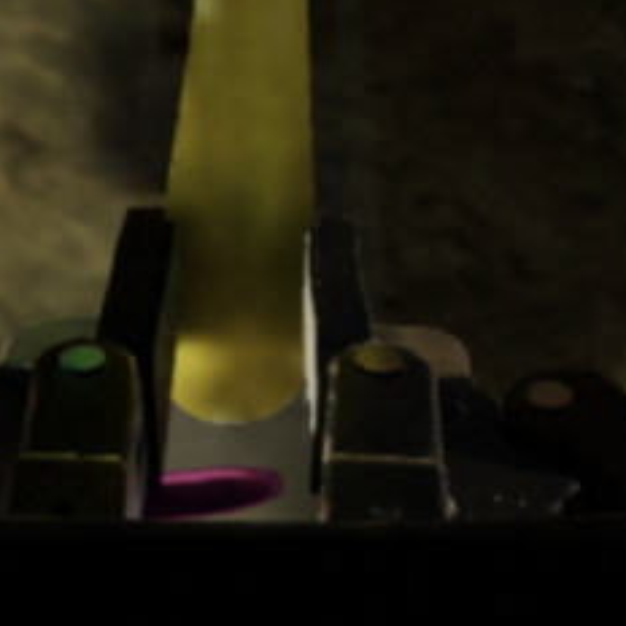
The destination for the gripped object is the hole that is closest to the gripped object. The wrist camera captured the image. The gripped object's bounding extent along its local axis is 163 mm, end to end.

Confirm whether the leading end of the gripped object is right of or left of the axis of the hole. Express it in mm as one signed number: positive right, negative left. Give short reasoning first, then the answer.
Leading end at (235, 419), hole at (186, 494)
Gap along the axis ≈ 15.7 mm
Pushed straight in, it lands at (247, 479)
Its miss has a component of 62.4 px right
Scale that way ≈ 6.14 px/mm
Offset = 62.4 / 6.14 = 10.2 mm
Answer: 10.2
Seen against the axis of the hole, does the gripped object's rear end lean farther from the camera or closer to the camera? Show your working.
If it were straight, the gripped object would be seen about 40° from end-on
It's seen about 44° from end-on
Its rear end leans 44 - 40 = 4° farther from the camera, so its leading end points closer to the camera
Answer: Farther
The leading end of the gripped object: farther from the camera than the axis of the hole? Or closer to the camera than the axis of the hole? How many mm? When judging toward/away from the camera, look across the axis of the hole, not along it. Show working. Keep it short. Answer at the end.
Leading end at (235, 419), hole at (186, 494)
Gap along the axis ≈ 15.7 mm
Pushed straight in, it lands at (247, 479)
Its miss has a component of 2.2 px farther from the camera
Scale that way ≈ 4.85 px/mm
Offset = 2.2 / 4.85 = 0.5 mm
Answer: Farther, 0.5 mm
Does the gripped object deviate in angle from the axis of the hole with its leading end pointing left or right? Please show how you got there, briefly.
Leading end at (235, 419)
50 mm back along its center line: (229, 154)
If it were straight, that would be at (189, 175)
The difference has a component of 44.3 px right
At about 7.6 px/mm, that's 44.3 / 7.6 = 5.8 mm
Its rear end leans asin(5.8 / 50) = 7° that way, so its leading end points left
Answer: Left
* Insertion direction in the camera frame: [0.04, 0.82, 0.57]
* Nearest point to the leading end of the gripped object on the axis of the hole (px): (171, 435)
